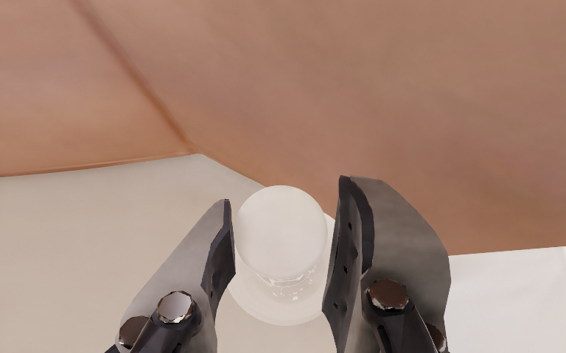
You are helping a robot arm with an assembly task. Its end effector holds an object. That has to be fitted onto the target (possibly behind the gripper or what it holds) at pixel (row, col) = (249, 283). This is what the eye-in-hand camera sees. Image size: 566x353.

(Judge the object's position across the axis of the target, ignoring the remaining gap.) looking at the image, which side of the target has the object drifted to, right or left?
left
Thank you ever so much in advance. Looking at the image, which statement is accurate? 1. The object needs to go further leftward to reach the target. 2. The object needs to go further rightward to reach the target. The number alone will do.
2
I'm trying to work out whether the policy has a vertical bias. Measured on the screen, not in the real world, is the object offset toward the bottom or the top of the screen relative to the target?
Top
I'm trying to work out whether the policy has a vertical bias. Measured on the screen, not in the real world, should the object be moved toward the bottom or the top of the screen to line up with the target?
Bottom
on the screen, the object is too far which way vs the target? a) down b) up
b
